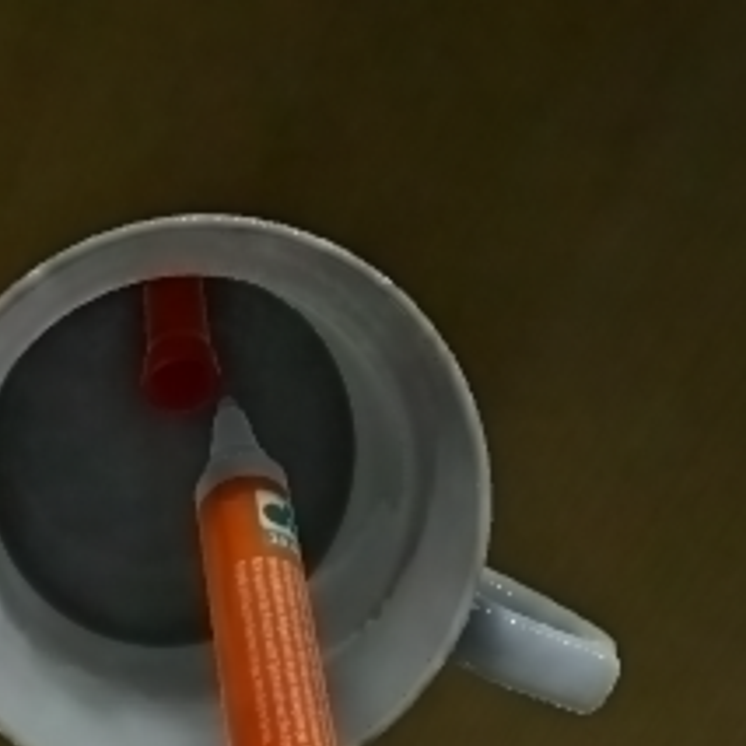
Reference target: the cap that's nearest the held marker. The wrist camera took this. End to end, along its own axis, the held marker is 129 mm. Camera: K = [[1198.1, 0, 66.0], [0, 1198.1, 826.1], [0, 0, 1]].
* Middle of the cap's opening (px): x=181, y=384
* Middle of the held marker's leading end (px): x=226, y=402
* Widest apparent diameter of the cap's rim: 65 px
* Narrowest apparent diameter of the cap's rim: 47 px
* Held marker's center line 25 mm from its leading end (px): x=240, y=490
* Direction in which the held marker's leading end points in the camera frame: [-0.03, -0.83, 0.55]

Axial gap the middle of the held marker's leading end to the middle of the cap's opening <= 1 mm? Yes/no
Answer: No
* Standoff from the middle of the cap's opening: 9 mm
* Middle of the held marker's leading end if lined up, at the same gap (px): x=184, y=417
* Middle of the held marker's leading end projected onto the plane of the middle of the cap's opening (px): x=223, y=369

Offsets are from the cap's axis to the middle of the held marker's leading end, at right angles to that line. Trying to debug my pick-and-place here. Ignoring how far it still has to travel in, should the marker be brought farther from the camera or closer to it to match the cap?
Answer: Farther

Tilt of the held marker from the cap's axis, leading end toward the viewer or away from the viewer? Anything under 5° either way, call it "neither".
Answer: Away

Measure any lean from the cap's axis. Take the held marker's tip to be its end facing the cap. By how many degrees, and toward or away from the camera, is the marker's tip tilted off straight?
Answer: 9 degrees, away from the camera.
